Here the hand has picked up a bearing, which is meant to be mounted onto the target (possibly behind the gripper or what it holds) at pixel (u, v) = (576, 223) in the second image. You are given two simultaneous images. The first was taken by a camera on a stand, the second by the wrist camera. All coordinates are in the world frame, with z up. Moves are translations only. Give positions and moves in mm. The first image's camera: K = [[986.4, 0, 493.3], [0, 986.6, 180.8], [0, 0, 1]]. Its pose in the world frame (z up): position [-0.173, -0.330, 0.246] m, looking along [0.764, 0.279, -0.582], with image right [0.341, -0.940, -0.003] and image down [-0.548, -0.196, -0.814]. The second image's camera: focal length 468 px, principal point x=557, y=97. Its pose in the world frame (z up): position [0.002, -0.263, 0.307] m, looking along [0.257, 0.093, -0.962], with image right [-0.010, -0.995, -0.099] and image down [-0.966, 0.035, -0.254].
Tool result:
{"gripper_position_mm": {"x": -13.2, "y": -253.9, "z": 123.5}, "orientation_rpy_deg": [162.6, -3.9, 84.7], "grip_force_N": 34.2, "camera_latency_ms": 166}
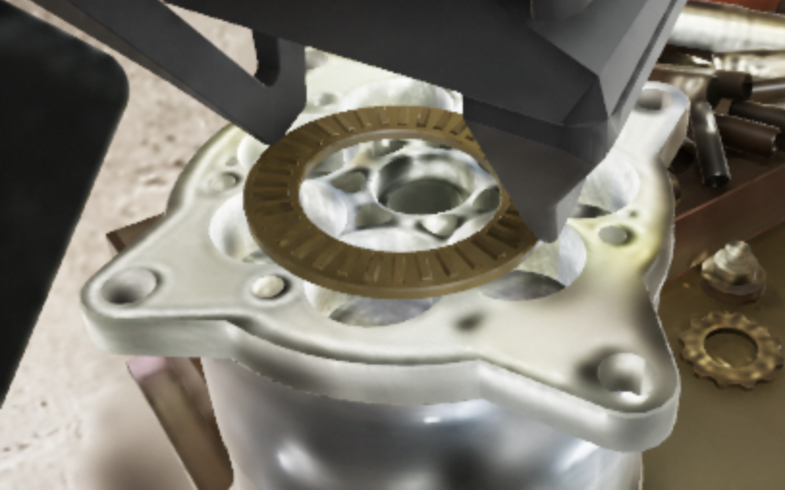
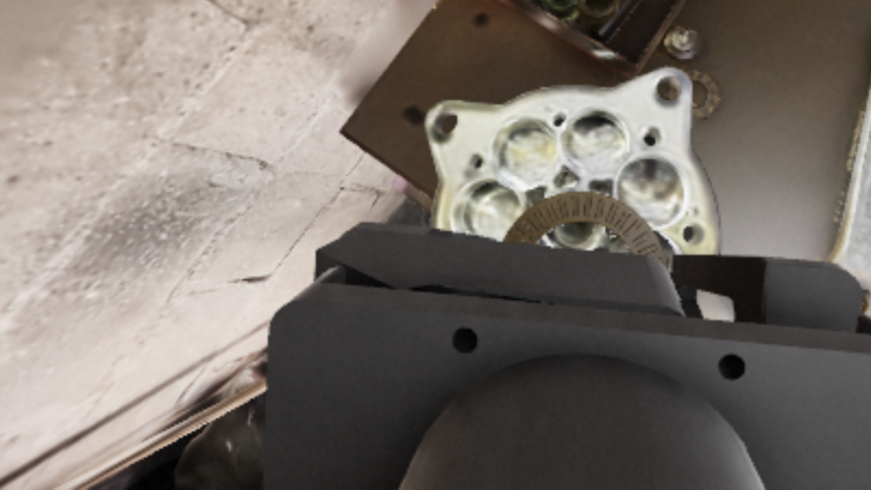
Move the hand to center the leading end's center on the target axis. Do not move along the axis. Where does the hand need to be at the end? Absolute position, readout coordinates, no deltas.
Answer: {"x": 7.5, "y": -251.9, "z": 123.5}
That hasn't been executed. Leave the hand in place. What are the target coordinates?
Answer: {"x": -13.2, "y": -253.9, "z": 123.5}
